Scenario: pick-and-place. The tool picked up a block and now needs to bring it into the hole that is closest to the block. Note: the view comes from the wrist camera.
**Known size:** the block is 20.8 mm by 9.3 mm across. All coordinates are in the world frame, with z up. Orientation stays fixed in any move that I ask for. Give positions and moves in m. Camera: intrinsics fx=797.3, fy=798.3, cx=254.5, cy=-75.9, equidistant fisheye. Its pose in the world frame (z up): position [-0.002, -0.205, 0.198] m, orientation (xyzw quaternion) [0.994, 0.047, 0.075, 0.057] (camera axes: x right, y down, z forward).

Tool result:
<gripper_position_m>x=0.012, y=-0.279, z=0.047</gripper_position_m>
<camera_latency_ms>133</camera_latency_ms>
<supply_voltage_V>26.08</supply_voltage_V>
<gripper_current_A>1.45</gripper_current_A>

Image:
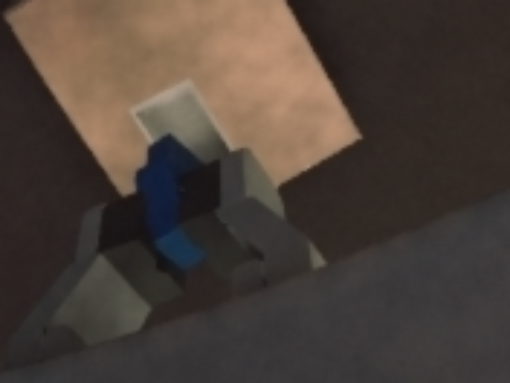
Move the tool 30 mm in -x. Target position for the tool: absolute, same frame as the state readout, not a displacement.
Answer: x=-0.018, y=-0.279, z=0.047
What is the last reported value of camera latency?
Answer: 133 ms
